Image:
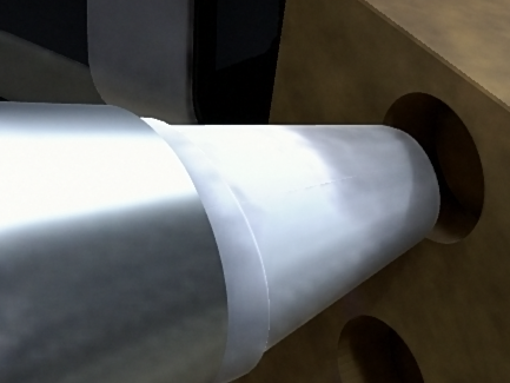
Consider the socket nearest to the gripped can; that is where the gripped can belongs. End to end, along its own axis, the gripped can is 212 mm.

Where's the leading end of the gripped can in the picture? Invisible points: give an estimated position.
[410, 182]

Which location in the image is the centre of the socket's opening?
[430, 168]

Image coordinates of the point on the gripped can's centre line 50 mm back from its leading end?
[100, 270]

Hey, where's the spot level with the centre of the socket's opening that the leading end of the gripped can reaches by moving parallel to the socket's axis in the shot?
[420, 179]

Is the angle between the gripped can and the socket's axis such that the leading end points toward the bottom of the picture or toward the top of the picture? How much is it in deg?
0 degrees

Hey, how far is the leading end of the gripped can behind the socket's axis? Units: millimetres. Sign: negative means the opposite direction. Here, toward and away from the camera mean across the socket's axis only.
2.9

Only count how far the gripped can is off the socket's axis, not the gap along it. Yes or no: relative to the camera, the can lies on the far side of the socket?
Yes

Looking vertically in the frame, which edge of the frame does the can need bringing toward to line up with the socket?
The top edge

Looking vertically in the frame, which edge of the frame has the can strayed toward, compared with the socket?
The bottom edge
